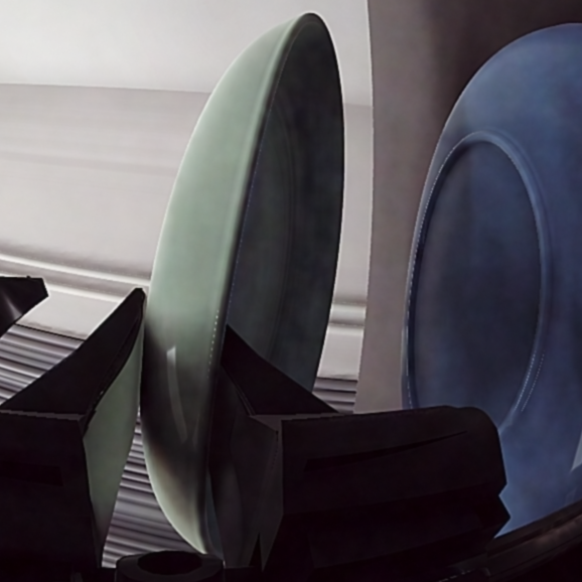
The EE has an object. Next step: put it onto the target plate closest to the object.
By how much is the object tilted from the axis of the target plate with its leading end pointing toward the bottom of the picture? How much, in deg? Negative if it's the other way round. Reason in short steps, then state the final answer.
Leading end at [309, 293]
20 mm back along its center line: [257, 286]
If it were straight, that would be at [255, 288]
The difference has a component of 2.8 px toward the top of the picture
At about 2.65 px/mm, that's 2.8 / 2.65 = 1.1 mm
Its tail end leans asin(1.1 / 20) = 3° that way, so its leading end points toward the bottom of the picture
Answer: +3
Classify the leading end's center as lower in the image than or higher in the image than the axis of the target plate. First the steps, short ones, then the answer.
Leading end at [309, 293], target plate at [456, 299]
Gap along the axis ≈ 53.1 mm
Pushed straight on, it lands at [444, 301]
Its miss has a component of 1.6 px toward the bottom of the picture
Scale that way ≈ 2.72 px/mm
Offset = 1.6 / 2.72 = 0.6 mm
Answer: lower
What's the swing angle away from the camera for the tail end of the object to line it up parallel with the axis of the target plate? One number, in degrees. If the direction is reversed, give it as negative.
-14
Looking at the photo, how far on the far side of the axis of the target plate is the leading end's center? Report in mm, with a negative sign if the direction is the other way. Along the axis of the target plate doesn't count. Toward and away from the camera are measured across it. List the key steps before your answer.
Leading end at [309, 293], target plate at [456, 299]
Gap along the axis ≈ 53.1 mm
Pushed straight on, it lands at [444, 301]
Its miss has a component of 11.9 px further from the camera
Scale that way ≈ 0.98 px/mm
Offset = 11.9 / 0.98 = 12.1 mm
Answer: +12.1
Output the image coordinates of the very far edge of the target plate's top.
[408, 298]
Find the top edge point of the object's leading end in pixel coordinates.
[336, 49]
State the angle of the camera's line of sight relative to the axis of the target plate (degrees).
67
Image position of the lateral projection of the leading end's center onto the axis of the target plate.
[313, 292]
